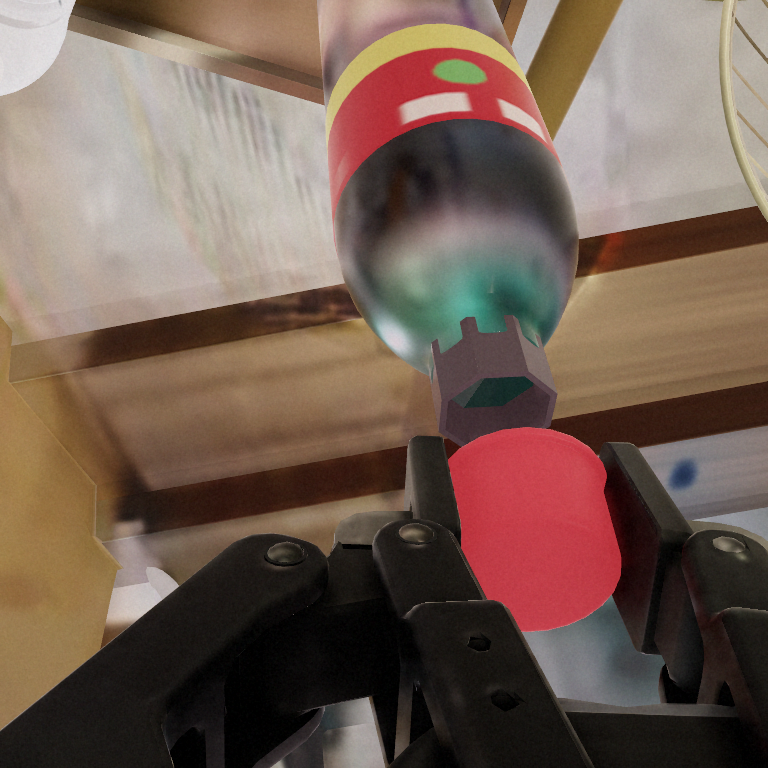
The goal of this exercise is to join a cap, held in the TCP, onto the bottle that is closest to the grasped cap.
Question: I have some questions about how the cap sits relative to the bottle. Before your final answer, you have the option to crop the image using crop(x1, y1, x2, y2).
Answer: crop(340, 290, 700, 650)
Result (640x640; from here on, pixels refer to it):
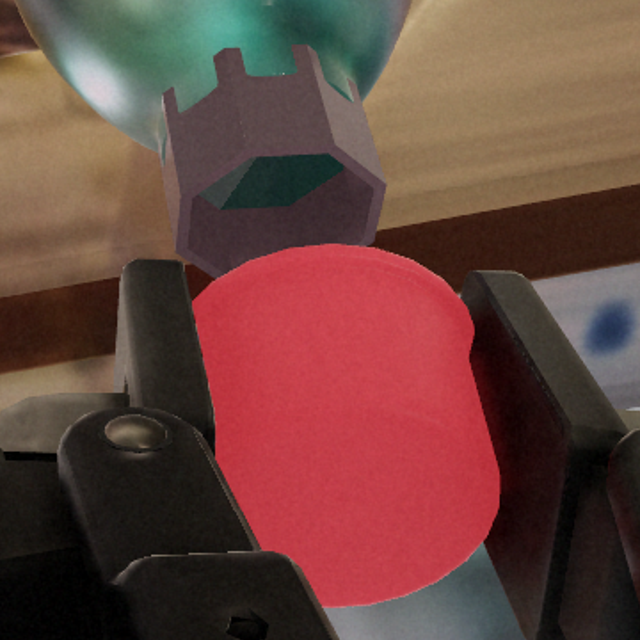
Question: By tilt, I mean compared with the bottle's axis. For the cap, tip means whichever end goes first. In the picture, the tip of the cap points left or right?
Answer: right
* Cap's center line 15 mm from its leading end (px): x=336, y=468
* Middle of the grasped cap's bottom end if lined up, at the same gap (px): x=319, y=383
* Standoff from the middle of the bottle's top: 24 mm
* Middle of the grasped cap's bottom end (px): x=319, y=361
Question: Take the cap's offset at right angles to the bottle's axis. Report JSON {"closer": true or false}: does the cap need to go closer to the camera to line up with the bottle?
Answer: {"closer": false}
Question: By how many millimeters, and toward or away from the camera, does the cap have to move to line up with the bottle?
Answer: 4 mm away from the camera.
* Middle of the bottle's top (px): x=278, y=219
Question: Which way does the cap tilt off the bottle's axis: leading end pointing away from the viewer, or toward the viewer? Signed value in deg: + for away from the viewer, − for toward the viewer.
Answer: 9
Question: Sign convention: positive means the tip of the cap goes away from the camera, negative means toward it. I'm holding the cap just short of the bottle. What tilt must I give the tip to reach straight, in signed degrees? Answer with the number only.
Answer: -9
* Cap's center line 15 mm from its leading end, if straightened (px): x=349, y=481
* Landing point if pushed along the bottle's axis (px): x=277, y=197
